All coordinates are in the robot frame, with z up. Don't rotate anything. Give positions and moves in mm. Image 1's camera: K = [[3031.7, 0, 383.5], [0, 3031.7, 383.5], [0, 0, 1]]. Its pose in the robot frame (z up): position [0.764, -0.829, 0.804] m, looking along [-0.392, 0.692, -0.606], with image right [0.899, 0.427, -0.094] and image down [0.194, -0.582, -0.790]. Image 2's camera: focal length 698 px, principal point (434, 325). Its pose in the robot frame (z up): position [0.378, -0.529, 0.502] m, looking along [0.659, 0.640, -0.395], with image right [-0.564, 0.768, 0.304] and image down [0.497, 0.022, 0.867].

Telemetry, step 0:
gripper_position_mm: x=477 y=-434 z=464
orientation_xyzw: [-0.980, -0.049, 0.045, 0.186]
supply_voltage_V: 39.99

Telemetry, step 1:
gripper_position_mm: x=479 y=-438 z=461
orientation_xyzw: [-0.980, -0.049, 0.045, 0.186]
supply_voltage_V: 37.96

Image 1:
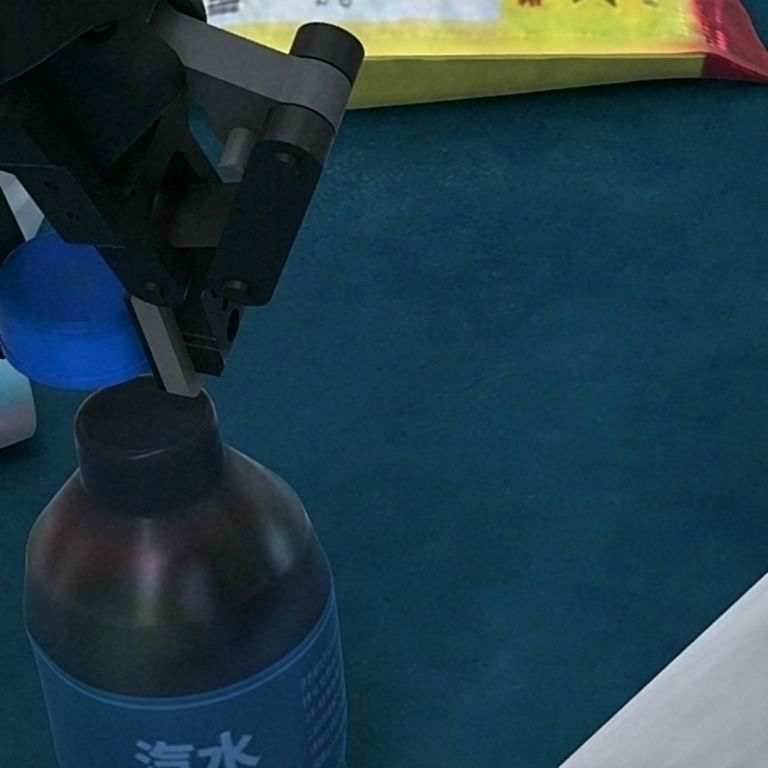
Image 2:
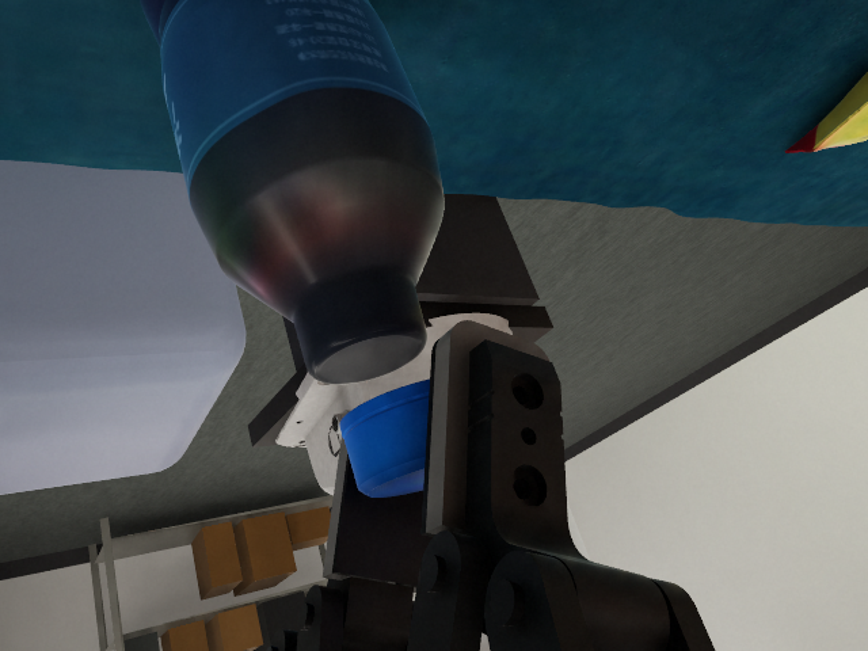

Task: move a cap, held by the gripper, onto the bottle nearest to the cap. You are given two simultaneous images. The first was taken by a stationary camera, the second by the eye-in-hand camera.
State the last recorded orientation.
[-0.980, -0.049, 0.045, 0.186]
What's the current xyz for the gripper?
x=479 y=-438 z=461
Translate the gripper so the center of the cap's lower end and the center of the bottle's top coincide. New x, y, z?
x=489 y=-440 z=446
